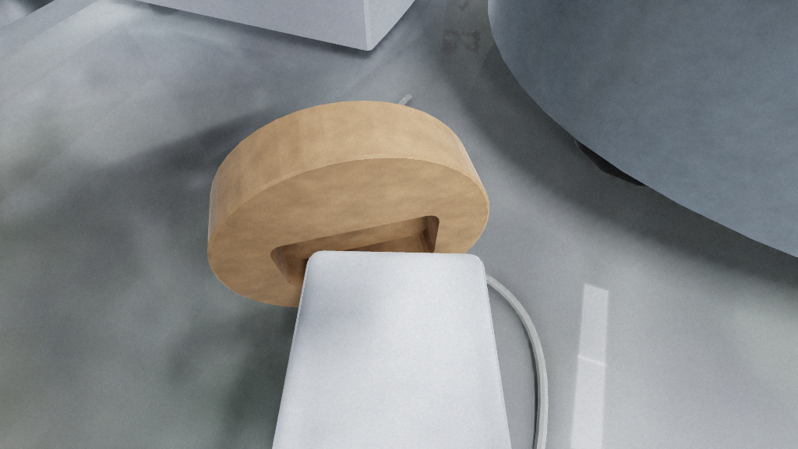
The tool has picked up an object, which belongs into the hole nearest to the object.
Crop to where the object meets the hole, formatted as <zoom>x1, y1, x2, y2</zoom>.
<zoom>150, 9, 590, 449</zoom>
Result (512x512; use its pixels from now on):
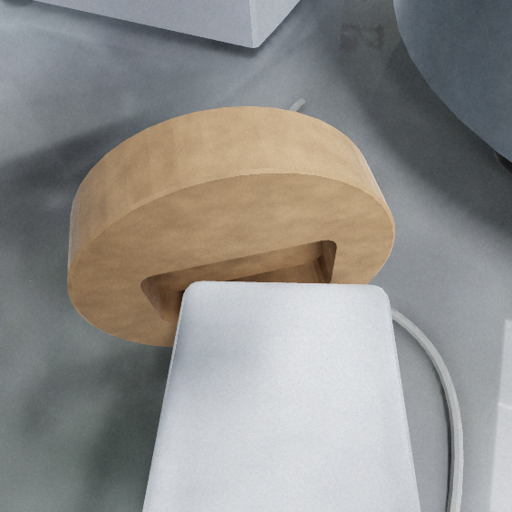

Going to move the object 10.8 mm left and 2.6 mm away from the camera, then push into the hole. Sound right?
No. Tilt the object's tail end 15 deg right and 4 deg away from the camera, pivoting on its leading end. Then make that move, and push it straight in.
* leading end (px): (286, 302)
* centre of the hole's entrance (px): (245, 284)
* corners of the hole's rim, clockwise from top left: (134, 279), (339, 236), (329, 287), (164, 324)
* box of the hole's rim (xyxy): [134, 236, 339, 324]
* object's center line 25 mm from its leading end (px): (284, 386)
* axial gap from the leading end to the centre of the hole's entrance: 10.7 mm
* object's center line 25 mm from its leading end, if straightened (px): (308, 385)
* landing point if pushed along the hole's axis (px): (278, 271)
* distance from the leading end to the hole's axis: 11.1 mm
